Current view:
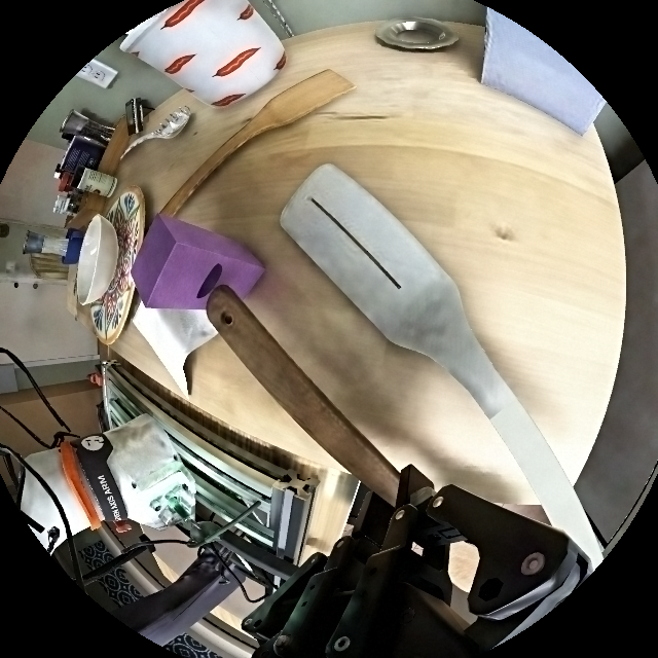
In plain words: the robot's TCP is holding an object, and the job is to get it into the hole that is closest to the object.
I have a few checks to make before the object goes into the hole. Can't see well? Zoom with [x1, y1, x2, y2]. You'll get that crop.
[150, 230, 360, 440]
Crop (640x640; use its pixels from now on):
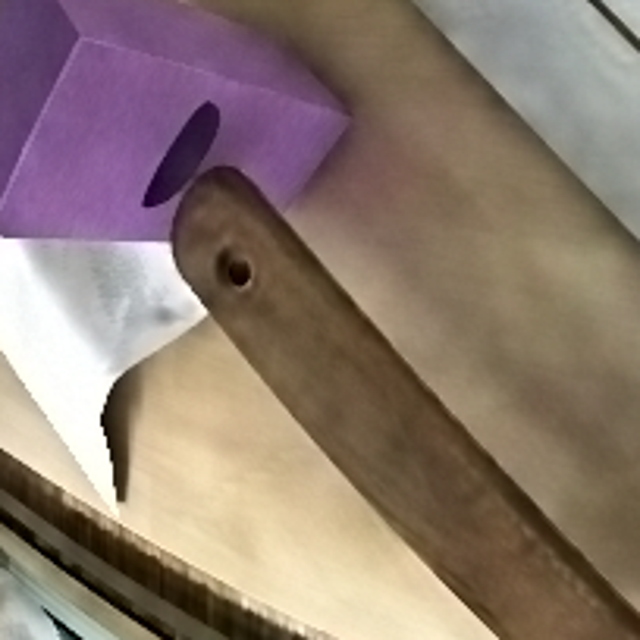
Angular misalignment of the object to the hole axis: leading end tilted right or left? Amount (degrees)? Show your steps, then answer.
Leading end at x=197, y=198
50 mm back along its center line: x=330, y=361
If it were straight, that would be at x=328, y=363
The difference has a component of 2.3 px right
At about 5.11 px/mm, that's 2.3 / 5.11 = 0.5 mm
Its tail end leans asin(0.5 / 50) = 1° that way, so its leading end points left
Final answer: 1° left
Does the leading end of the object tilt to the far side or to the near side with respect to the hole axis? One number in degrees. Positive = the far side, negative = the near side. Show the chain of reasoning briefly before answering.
Leading end at x=197, y=198
50 mm back along its center line: x=330, y=361
If it were straight, that would be at x=328, y=363
The difference has a component of 0.1 px to the near side
At about 1.83 px/mm, that's 0.1 / 1.83 = 0.1 mm
Its tail end leans asin(0.1 / 50) = 0° that way
Final answer: 0
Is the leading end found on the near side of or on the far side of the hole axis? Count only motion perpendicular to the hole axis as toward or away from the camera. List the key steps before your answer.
Leading end at x=197, y=198, hole at x=184, y=157
Gap along the axis ≈ 8.3 mm
Pushed straight in, it lands at x=180, y=175
Its miss has a component of 11.5 px to the far side
Scale that way ≈ 2.74 px/mm
Offset = 11.5 / 2.74 = 4.2 mm
Final answer: far side
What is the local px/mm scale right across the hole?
4.5
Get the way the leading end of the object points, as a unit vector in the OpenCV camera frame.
[-0.69, -0.68, 0.22]
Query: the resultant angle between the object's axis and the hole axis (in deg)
1
